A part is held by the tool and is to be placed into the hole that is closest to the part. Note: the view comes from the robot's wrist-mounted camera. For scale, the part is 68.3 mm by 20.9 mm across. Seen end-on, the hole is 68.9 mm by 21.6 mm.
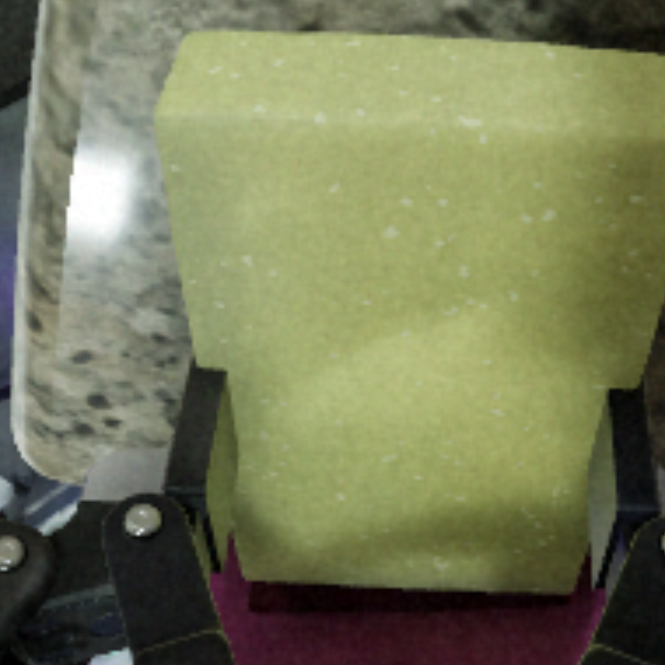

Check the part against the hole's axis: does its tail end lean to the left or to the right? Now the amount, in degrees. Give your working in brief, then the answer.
Leading end at (409, 548)
50 mm back along its center line: (416, 397)
If it were straight, that would be at (379, 385)
The difference has a component of 34.4 px to the right
At about 5.9 px/mm, that's 34.4 / 5.9 = 5.8 mm
Its tail end leans asin(5.8 / 50) = 7° that way, so its leading end points to the left
Answer: 7° right
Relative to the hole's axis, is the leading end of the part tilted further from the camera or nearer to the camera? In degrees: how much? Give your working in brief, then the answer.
Leading end at (409, 548)
50 mm back along its center line: (416, 397)
If it were straight, that would be at (379, 385)
The difference has a component of 16.8 px nearer to the camera
At about 4.31 px/mm, that's 16.8 / 4.31 = 3.9 mm
Its tail end leans asin(3.9 / 50) = 4° that way, so its leading end points further from the camera
Answer: 4° further
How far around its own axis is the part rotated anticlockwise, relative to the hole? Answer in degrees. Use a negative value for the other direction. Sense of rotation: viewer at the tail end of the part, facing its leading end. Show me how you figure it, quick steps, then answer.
Across its leading end, its midline runs from (247, 540) to (571, 554)
Matched to the hole, that would run from (247, 541) to (571, 553)
So it's rolled about 0°
Answer: 0
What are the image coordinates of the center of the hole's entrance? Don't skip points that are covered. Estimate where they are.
(411, 567)
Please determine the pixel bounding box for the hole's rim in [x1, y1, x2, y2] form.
[246, 519, 579, 614]
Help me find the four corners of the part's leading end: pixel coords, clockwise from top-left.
(253, 499), (568, 513), (573, 597), (241, 583)
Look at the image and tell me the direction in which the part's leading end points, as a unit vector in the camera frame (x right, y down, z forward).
[-0.08, 0.61, 0.79]
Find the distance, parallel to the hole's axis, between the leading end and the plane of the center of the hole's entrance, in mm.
4.7 mm
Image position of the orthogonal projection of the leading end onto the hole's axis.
(409, 555)
